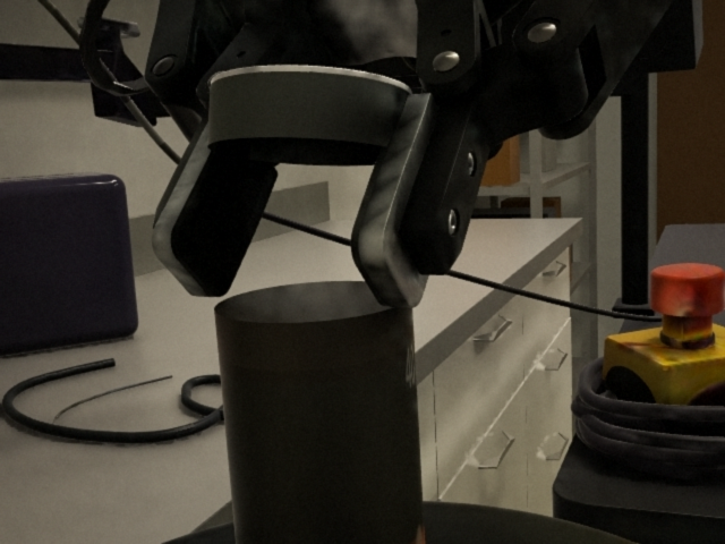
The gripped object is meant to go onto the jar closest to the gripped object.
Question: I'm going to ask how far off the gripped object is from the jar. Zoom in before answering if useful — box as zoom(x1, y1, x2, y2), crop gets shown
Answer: zoom(140, 20, 480, 360)
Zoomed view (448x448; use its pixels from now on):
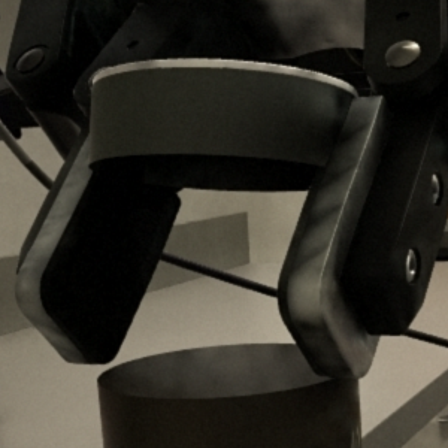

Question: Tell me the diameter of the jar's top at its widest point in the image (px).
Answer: 262 px

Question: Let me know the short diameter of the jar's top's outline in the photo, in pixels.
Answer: 51 px

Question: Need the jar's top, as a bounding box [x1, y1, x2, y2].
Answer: [96, 343, 358, 396]

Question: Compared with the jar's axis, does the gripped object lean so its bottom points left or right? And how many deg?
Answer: Left, 5.9 degrees

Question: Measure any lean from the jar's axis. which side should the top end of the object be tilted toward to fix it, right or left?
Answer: left

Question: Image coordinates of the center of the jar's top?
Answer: x=228, y=366

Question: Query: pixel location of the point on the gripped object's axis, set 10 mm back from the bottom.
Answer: x=225, y=109

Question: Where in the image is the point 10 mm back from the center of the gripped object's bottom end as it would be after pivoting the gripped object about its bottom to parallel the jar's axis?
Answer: x=218, y=108

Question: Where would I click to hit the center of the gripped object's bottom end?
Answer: x=222, y=175

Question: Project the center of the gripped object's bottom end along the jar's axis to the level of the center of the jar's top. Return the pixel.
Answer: x=234, y=363

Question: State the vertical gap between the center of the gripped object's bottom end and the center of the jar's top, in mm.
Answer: 29 mm

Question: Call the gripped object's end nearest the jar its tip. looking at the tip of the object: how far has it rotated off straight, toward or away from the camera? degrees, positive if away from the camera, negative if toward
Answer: -9.2°
